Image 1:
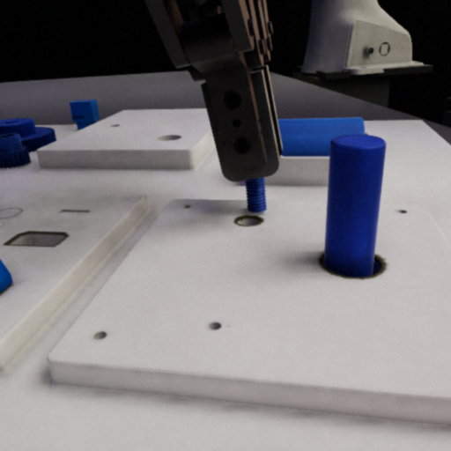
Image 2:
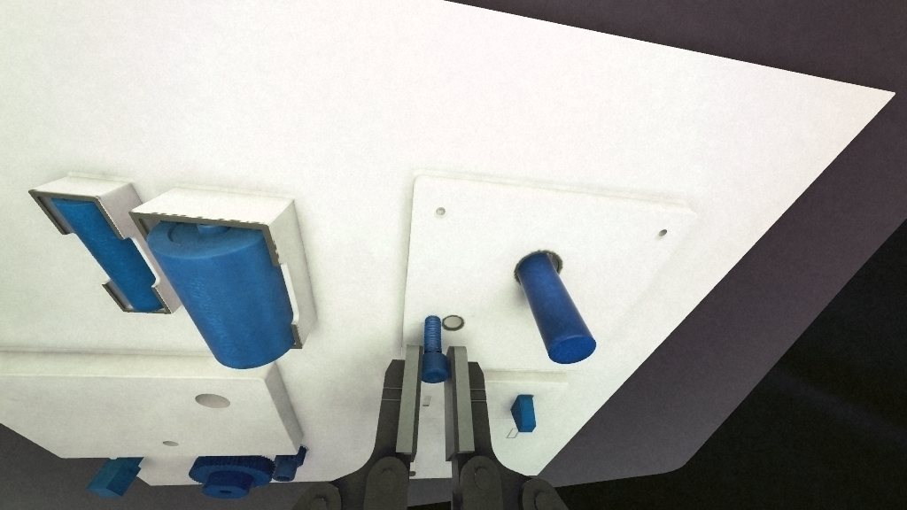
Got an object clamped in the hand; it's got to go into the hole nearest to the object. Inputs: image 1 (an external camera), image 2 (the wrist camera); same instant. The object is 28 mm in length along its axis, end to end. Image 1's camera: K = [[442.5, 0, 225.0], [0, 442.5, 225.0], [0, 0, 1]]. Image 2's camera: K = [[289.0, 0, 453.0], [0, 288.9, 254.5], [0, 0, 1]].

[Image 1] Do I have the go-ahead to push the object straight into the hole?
No. Tilt the object's back end 4° right, pivoting on its leading end. Move the object 0.0035 m left and 0.0097 m towards the camera. Then guide it straight in.
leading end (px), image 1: (257, 209)
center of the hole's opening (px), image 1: (248, 220)
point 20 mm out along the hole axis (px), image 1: (247, 172)
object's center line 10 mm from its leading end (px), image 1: (255, 187)
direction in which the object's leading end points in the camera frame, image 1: [0.11, 0.91, 0.41]
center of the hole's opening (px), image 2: (452, 323)
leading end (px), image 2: (432, 320)
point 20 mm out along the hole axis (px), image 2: (455, 359)
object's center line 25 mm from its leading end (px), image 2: (433, 370)
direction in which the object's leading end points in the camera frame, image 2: [-0.07, -0.65, 0.75]
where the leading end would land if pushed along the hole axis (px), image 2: (432, 319)
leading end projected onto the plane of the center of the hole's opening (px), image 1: (257, 211)

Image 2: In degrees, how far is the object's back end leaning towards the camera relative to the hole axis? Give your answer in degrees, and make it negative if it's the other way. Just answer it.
-4
